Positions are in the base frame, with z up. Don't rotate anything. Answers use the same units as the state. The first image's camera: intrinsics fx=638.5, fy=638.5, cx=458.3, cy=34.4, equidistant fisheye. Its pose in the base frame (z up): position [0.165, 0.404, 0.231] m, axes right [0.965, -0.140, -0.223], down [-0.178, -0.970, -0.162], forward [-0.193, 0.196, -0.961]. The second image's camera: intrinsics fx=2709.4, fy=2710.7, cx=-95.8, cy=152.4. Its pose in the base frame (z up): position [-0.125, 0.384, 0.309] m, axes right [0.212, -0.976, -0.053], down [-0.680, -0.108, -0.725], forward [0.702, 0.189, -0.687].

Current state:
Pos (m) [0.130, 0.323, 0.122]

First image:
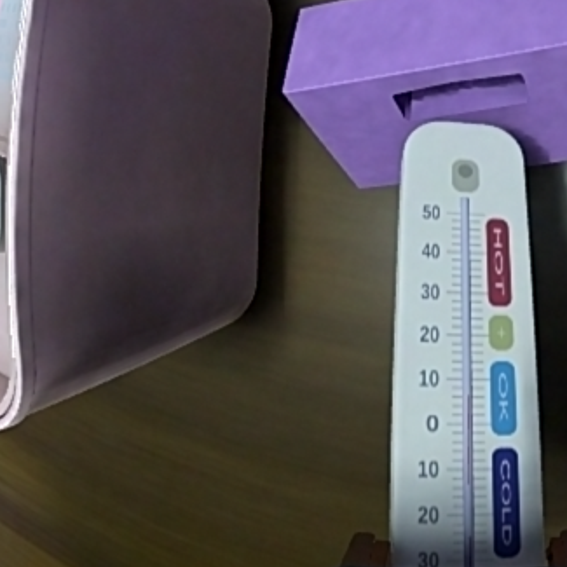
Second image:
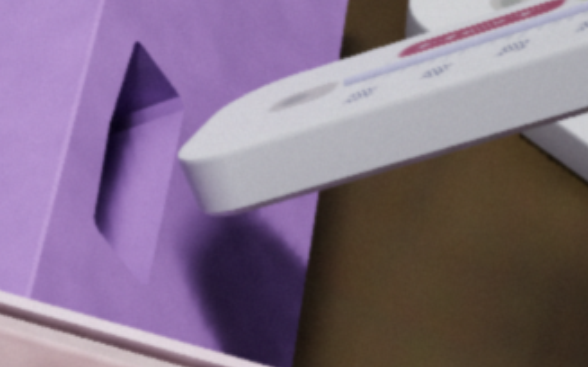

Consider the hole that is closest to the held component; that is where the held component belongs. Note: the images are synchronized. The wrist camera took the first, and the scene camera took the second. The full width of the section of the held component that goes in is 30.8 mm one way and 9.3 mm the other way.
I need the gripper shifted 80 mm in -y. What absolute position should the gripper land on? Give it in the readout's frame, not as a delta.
[0.130, 0.243, 0.122]
